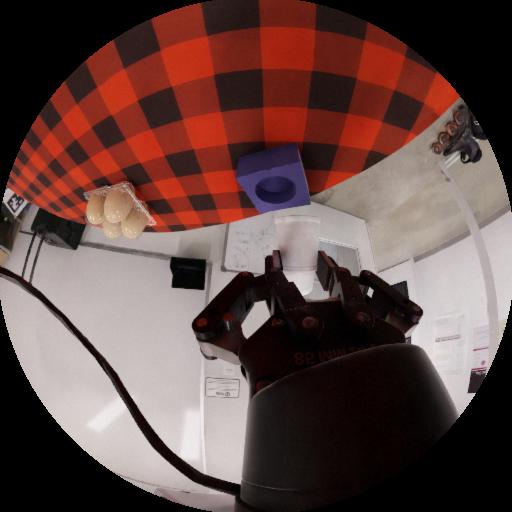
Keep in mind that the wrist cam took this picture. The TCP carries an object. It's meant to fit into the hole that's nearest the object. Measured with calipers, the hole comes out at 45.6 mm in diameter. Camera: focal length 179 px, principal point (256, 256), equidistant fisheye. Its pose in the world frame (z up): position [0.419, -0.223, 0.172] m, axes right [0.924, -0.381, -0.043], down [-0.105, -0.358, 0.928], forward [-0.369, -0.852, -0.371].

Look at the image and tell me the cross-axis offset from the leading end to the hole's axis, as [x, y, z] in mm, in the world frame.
[-20.6, 0.8, 0.0]

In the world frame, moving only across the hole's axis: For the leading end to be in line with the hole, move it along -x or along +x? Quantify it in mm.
21 mm -x

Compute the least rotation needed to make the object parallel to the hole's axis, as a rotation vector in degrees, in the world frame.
[-24, 7, 0]

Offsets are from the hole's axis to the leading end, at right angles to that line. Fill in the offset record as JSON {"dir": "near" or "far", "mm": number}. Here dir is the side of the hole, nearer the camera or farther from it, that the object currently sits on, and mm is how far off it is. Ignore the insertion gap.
{"dir": "near", "mm": 4}

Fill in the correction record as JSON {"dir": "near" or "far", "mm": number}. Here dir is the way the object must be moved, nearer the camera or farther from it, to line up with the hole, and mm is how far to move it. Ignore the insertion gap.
{"dir": "far", "mm": 4}

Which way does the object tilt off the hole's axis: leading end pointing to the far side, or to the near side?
near side

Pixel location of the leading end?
(297, 218)

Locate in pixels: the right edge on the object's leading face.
(319, 218)

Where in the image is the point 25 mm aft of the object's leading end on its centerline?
(298, 245)

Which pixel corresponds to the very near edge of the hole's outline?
(273, 176)

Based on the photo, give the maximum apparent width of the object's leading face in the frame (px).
45

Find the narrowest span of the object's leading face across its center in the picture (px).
7

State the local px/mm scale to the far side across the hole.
0.6

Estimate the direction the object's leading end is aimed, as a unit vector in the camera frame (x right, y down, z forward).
[-0.01, -1.00, -0.05]

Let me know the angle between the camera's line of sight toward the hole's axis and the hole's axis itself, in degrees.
47

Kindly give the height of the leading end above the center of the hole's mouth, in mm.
41

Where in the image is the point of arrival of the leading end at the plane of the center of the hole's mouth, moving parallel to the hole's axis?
(294, 187)
